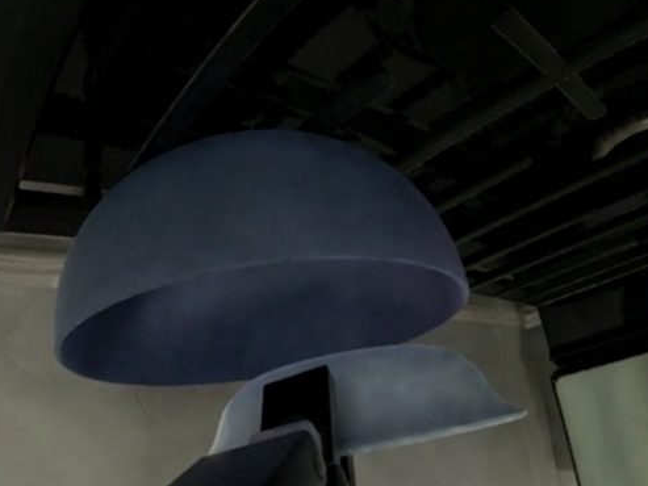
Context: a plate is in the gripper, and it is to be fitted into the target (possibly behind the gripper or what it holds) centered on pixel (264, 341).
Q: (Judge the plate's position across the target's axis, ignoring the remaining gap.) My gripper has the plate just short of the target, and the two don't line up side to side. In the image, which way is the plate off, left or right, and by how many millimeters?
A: Right, 31 mm
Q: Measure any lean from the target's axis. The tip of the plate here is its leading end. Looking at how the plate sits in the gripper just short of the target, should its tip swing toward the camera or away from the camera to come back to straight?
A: Its tip should swing 2° away from the camera.
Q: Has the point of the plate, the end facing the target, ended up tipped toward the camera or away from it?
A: Toward the camera
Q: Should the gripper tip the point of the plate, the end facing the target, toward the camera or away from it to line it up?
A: Away from it
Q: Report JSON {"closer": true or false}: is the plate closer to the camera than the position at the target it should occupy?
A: {"closer": false}
